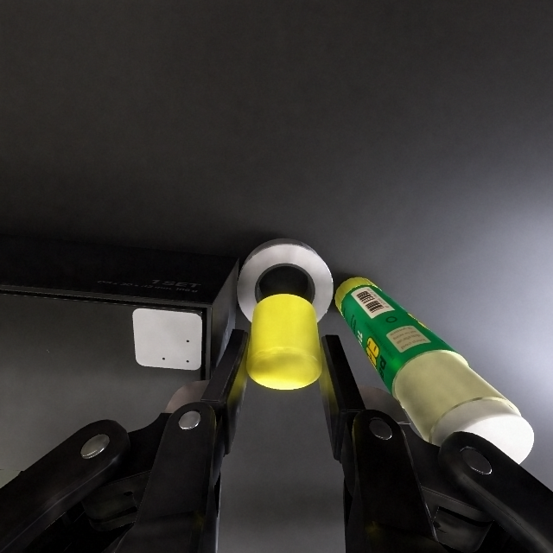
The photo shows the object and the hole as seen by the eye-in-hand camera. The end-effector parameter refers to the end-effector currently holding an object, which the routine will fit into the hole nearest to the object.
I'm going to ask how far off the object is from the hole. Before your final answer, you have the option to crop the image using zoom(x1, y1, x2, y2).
zoom(220, 220, 410, 410)
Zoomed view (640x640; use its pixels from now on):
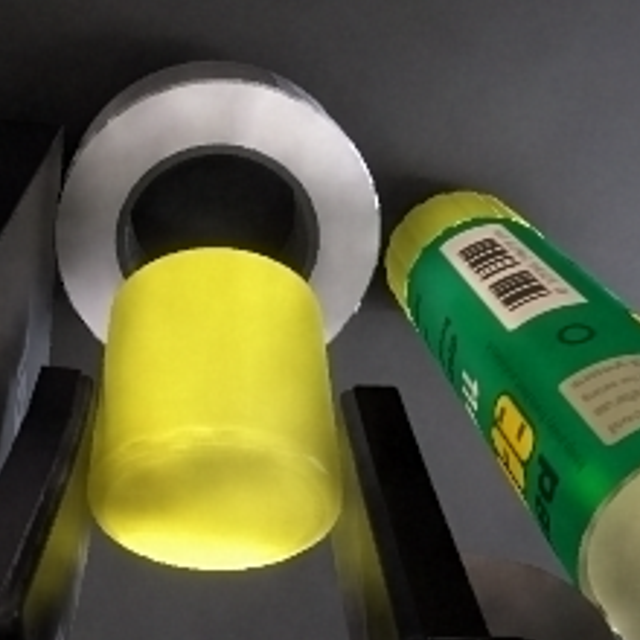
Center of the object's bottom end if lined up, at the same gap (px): [228, 319]
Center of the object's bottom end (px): [215, 324]
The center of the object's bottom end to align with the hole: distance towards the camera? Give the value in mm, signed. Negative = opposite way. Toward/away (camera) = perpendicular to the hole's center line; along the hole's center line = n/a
+1
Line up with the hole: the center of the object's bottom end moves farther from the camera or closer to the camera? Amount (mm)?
Closer, 1 mm
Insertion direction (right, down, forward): [-0.02, -0.30, 0.95]
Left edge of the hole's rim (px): [126, 254]
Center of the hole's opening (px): [217, 242]
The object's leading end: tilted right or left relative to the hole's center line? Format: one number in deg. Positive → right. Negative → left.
+5
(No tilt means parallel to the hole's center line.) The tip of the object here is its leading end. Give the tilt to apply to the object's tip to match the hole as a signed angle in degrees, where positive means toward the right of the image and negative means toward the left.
-5°
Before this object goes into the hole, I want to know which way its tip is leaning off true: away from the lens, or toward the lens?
Toward the lens
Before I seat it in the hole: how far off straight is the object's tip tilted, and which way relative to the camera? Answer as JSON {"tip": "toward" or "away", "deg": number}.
{"tip": "toward", "deg": 21}
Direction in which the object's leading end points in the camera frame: [0.03, -0.63, 0.78]
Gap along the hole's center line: 30 mm
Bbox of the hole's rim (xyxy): [125, 154, 309, 325]
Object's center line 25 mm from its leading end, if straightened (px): [226, 424]
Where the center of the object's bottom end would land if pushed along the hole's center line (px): [207, 246]
